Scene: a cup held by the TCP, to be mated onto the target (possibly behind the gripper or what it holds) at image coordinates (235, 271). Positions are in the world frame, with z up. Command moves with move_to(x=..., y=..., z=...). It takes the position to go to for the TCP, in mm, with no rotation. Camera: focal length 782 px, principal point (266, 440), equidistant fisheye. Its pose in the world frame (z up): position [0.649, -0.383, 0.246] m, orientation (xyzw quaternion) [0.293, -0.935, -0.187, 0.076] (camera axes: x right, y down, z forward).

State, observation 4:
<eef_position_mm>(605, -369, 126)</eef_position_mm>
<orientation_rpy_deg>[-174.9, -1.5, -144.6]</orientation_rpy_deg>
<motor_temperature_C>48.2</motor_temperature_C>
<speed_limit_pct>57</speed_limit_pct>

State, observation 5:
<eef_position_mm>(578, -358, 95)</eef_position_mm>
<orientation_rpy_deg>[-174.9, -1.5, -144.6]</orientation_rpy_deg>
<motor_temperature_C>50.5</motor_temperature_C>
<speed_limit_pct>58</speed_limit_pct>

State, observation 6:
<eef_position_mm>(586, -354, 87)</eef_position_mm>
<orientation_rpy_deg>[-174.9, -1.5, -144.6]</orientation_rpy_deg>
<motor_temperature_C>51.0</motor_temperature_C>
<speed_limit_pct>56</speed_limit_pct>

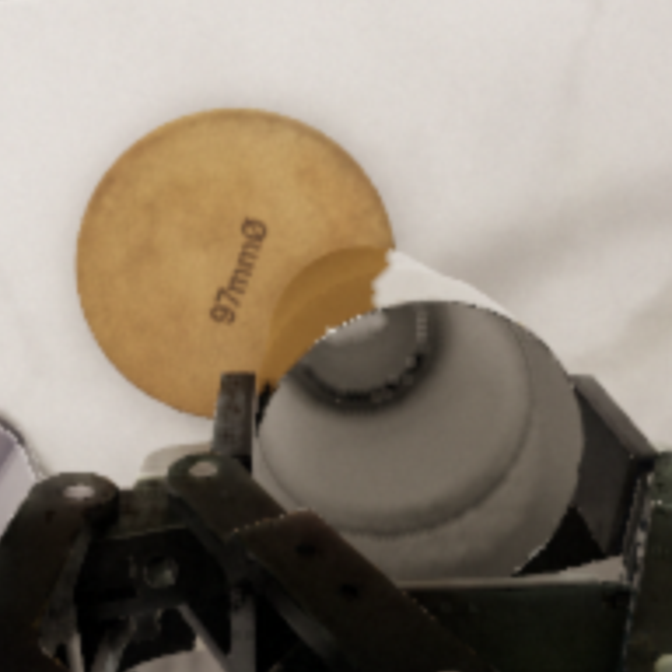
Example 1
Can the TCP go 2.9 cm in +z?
move_to(x=586, y=-354, z=116)

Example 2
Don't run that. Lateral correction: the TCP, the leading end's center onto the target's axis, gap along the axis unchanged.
move_to(x=628, y=-347, z=87)
